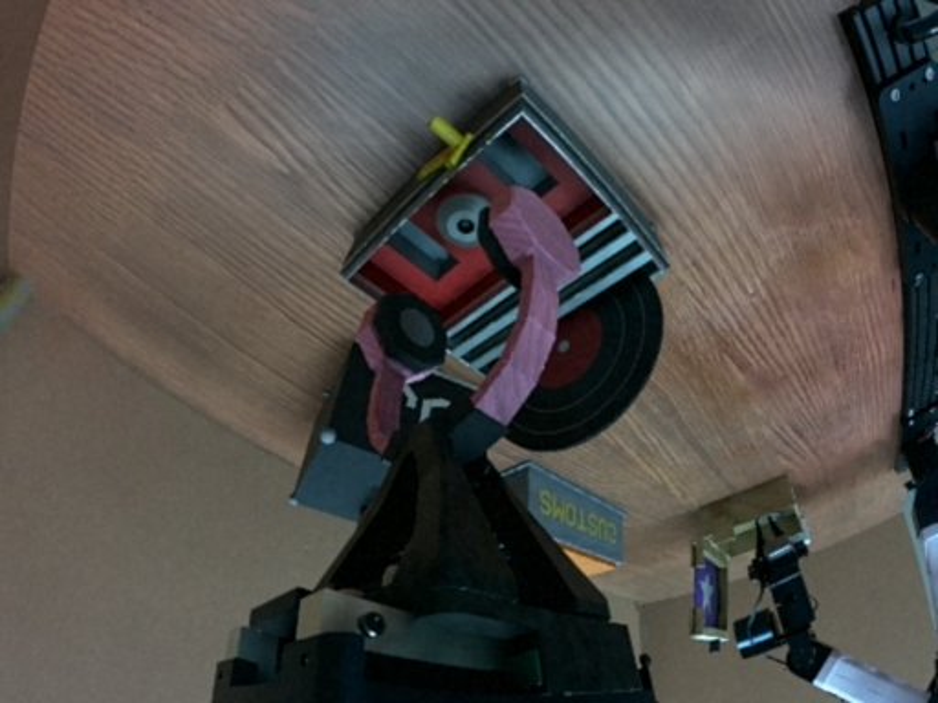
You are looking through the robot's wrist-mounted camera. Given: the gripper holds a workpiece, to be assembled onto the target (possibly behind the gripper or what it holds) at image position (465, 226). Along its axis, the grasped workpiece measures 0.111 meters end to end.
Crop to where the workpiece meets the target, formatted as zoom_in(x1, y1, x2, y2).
zoom_in(360, 190, 610, 440)
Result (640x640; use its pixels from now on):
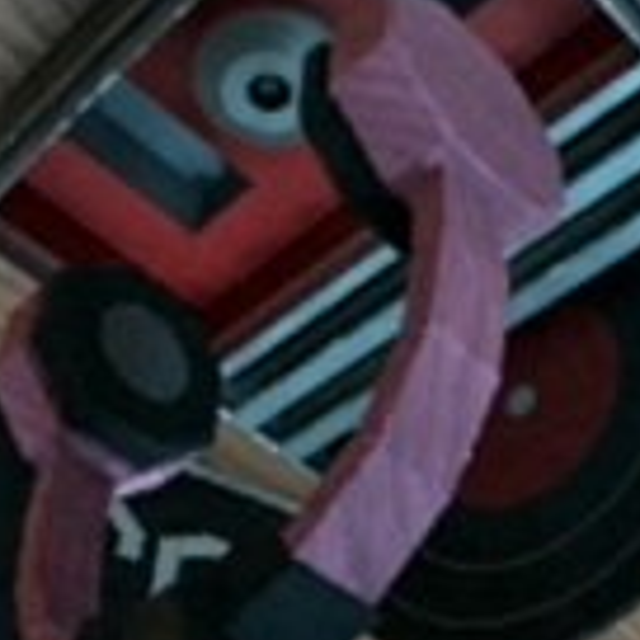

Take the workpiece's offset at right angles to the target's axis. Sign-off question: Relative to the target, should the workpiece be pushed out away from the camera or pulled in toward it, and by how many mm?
Out away from the camera, 4.2 mm

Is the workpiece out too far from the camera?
No

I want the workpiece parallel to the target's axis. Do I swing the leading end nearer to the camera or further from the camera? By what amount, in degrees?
0°

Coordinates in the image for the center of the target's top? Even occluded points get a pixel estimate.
(269, 93)

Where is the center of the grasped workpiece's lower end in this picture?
(265, 196)

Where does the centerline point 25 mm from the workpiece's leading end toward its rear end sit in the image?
(253, 277)

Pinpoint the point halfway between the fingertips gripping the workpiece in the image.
(205, 634)

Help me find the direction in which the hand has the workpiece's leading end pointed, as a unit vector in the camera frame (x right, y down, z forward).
[0.08, -0.73, 0.68]

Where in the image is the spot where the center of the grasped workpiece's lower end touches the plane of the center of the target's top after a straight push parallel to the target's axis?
(280, 78)
